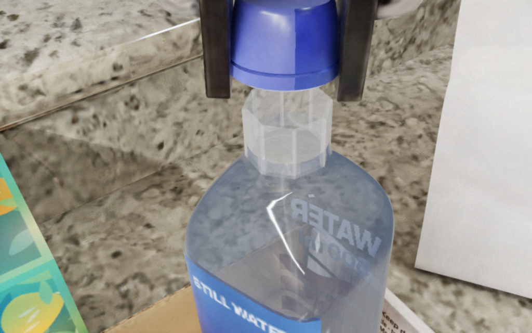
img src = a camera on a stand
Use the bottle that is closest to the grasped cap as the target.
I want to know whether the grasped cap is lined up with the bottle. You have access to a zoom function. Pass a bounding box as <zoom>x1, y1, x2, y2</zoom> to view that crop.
<zoom>170, 10, 380, 220</zoom>
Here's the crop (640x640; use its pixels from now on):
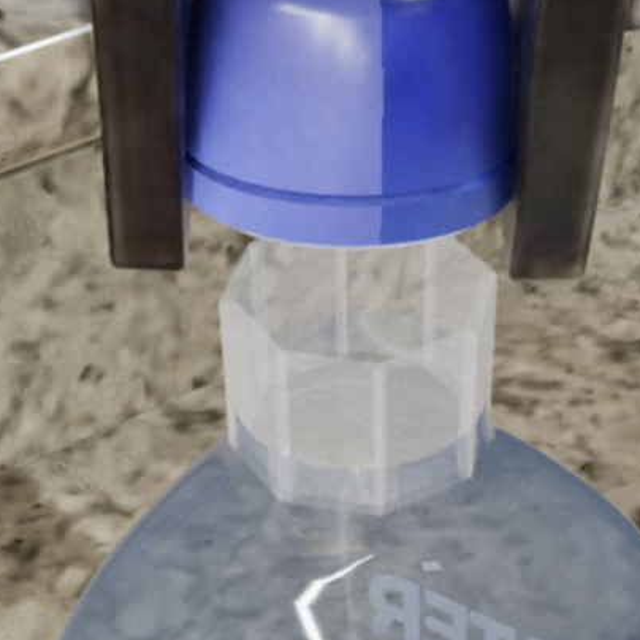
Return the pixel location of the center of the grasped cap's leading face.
(346, 186)
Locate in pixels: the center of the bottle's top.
(359, 288)
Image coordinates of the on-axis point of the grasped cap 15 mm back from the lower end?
(350, 29)
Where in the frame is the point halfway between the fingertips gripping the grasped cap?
(345, 208)
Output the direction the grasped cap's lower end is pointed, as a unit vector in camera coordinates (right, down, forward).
[0.00, 0.85, 0.52]
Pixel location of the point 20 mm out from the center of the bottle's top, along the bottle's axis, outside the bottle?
(357, 96)
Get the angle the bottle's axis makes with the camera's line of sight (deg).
55 degrees
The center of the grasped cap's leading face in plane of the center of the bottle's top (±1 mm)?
no
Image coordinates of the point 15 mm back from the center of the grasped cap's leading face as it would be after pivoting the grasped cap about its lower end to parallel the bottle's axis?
(345, 40)
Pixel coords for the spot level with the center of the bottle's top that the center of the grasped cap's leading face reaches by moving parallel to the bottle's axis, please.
(347, 244)
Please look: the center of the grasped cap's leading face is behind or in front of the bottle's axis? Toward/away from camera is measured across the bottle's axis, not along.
behind
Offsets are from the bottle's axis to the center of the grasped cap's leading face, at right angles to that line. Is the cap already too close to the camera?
No
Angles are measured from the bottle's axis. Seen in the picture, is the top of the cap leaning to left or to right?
right
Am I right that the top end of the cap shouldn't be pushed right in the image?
Yes
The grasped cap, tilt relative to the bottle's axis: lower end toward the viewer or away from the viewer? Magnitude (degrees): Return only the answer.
toward, 10 degrees
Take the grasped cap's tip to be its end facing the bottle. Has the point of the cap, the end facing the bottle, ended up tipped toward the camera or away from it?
Toward the camera
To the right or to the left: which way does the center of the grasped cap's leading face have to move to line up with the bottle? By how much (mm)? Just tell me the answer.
right, 1.1 mm
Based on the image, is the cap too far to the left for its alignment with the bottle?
Yes
